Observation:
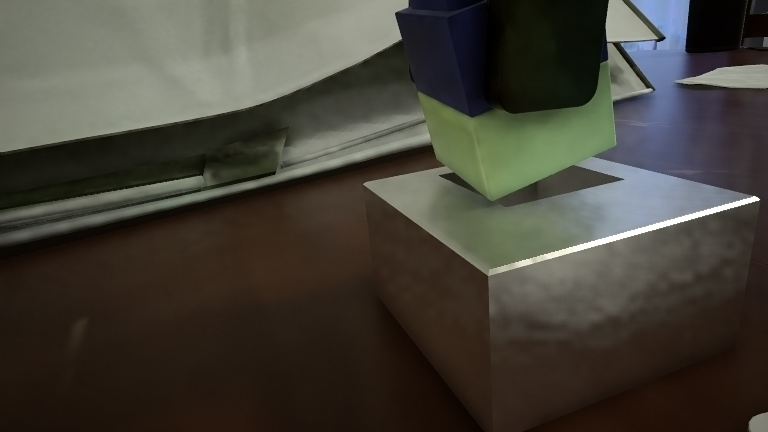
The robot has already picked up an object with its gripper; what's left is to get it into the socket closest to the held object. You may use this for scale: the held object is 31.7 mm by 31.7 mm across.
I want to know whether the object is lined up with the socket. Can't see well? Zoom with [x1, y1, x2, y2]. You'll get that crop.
[348, 12, 768, 432]
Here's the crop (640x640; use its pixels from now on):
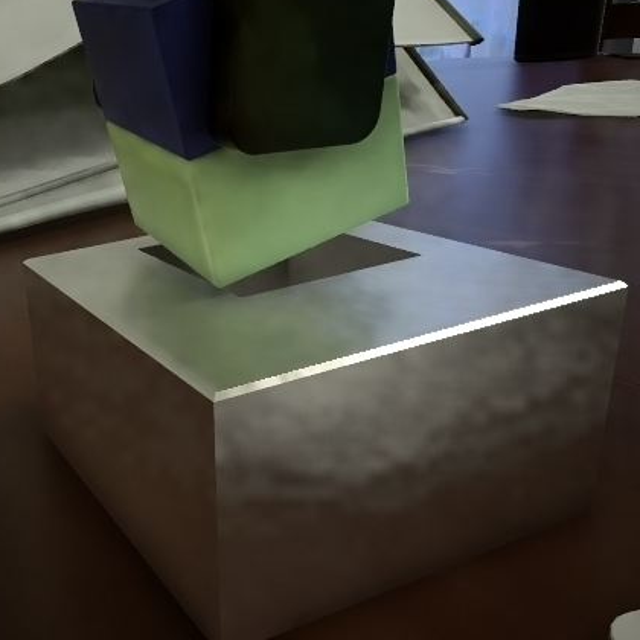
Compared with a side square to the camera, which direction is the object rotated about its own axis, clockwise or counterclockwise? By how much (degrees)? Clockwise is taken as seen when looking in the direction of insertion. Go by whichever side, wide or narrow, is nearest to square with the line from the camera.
26° counterclockwise
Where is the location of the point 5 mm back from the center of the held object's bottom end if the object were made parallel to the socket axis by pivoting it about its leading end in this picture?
[258, 185]
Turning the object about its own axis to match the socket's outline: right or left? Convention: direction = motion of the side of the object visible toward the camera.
Right
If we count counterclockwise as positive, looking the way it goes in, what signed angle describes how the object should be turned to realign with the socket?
5°
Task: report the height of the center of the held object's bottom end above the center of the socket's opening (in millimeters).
6.4
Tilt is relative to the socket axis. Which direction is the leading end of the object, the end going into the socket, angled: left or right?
right
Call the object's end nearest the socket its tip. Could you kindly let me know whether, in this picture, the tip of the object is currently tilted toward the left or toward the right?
The tip is tilted toward the right.
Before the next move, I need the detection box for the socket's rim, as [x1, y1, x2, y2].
[136, 218, 423, 297]
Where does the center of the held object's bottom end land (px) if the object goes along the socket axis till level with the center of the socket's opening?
[259, 253]
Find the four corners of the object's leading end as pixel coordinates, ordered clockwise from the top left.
[134, 224], [289, 157], [410, 204], [219, 290]
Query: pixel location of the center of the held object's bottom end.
[258, 215]
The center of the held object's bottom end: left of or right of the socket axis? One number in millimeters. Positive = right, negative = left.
-1.6
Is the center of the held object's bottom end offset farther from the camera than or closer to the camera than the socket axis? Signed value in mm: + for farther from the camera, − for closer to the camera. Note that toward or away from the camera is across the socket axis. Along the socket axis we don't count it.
-1.0
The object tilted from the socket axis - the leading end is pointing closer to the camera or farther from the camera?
Farther
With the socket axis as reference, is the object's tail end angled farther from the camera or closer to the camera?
Closer
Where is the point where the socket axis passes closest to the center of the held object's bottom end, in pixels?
[268, 213]
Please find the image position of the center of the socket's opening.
[268, 251]
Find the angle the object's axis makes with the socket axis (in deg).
15
